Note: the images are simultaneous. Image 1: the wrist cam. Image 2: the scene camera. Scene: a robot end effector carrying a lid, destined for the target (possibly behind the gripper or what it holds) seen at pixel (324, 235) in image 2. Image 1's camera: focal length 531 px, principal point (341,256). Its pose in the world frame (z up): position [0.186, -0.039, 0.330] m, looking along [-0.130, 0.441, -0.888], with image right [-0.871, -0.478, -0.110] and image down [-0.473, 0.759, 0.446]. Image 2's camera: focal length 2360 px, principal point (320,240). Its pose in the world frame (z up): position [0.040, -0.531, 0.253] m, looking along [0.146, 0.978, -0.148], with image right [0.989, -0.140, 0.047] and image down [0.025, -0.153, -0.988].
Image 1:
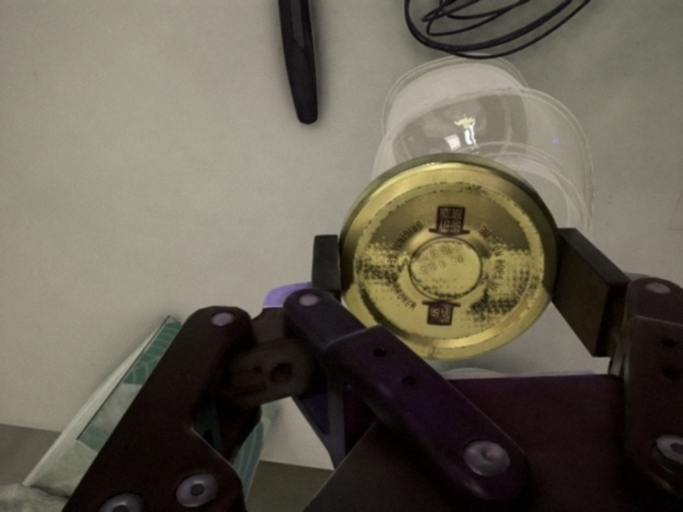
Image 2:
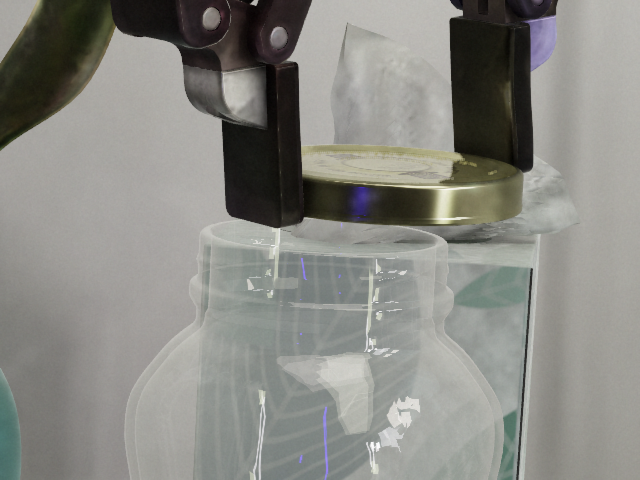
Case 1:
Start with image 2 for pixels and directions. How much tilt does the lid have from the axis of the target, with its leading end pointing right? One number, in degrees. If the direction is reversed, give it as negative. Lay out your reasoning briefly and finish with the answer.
Leading end at (382,202)
10 mm back along its center line: (384,161)
If it were straight, that would be at (384,160)
The difference has a component of 0.1 px right
At about 4.2 px/mm, that's 0.1 / 4.2 = 0.0 mm
Its back end leans asin(0.0 / 10) = 0° that way
Answer: 0

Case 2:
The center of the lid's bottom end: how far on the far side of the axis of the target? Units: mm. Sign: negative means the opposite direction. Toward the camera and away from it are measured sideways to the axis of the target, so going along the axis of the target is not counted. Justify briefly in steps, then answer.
Image 2: leading end at (382,202), target at (324,235)
Image 1: leading end at (444,257), target at (497,249)
Let g be the gap along the axis, d the offset away from image 2's camera, and s the offset to the right in image 2
s ≈ 13.4 mm
In image 2 it looks 8.4 mm out along the axis: 0.99 g + 0.15 d = 8.4
In image 1 it looks -15.9 mm across the axis (right is positive): -0.88 d - 0.47 s = -15.9
Solving: g = 6.8 mm, d = 10.9 mm
Answer: 10.9

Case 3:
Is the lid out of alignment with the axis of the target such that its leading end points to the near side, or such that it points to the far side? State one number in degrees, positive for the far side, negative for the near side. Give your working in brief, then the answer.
Leading end at (382,202)
10 mm back along its center line: (384,161)
If it were straight, that would be at (384,160)
The difference has a component of 0.1 px to the near side
At about 0.48 px/mm, that's 0.1 / 0.48 = 0.2 mm
Its back end leans asin(0.2 / 10) = 1° that way, so its leading end points to the far side
Answer: 1
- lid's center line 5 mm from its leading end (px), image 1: (445,264)
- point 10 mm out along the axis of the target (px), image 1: (502,263)
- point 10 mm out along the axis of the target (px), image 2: (326,192)
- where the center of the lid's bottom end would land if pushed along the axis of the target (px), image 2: (381,231)
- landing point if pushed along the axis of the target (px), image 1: (442,247)
